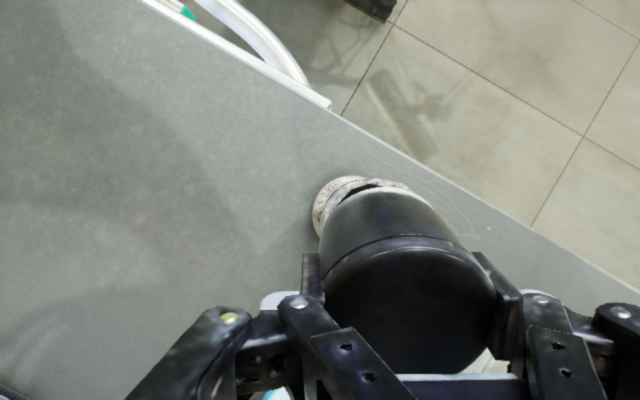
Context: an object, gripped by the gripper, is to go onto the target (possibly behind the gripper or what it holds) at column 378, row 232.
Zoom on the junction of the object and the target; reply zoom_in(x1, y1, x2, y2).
zoom_in(280, 160, 500, 380)
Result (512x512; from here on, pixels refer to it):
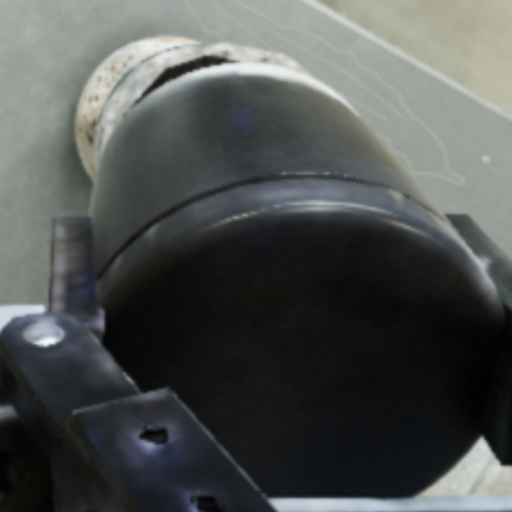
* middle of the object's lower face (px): (234, 187)
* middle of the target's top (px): (230, 169)
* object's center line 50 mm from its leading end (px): (287, 384)
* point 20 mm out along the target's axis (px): (246, 180)
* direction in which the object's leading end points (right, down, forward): [-0.02, -0.45, 0.89]

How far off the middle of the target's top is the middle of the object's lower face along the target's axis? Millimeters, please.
Hard to tell when looking along the axis: probably 8 to 30 mm. A look from the side would help.
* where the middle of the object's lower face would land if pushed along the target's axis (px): (221, 177)
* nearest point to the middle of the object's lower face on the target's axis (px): (243, 177)
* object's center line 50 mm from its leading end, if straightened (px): (290, 231)

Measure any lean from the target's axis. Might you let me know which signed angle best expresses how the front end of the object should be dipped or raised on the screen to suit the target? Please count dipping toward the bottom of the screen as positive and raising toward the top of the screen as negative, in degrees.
+26°

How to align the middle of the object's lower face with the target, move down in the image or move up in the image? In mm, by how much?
up, 1.7 mm
